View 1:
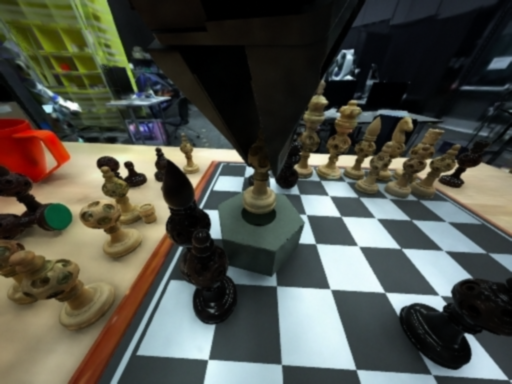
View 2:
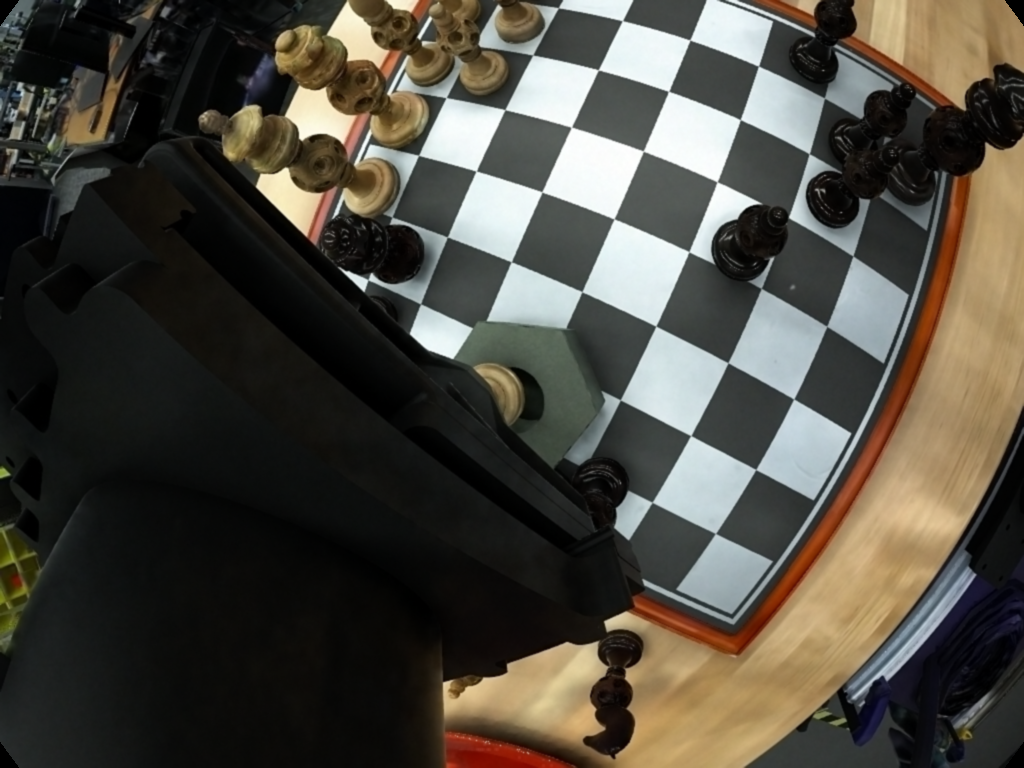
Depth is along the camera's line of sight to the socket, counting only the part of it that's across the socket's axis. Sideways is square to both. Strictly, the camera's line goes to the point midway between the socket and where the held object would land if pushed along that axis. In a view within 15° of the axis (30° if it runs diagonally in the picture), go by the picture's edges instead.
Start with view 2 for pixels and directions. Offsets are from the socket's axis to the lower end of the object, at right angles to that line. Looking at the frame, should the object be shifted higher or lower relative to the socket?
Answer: Lower
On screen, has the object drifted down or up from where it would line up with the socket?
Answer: Up
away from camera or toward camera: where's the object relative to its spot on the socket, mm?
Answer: away from camera, 4 mm
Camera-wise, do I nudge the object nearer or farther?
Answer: nearer
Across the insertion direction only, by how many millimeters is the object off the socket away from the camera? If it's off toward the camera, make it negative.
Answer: +4 mm
